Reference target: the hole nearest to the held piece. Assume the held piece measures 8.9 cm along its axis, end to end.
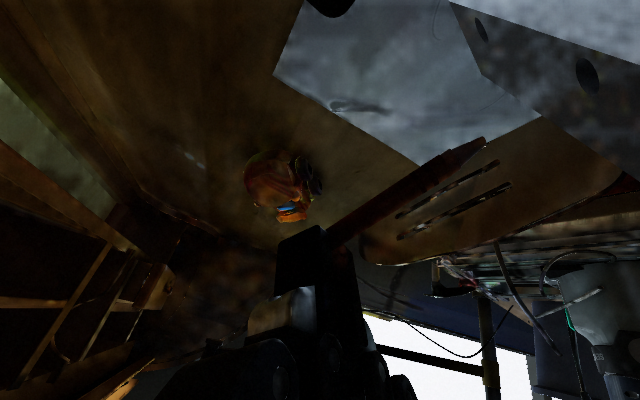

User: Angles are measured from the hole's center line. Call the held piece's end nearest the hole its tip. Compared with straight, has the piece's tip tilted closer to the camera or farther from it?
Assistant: Farther from the camera.
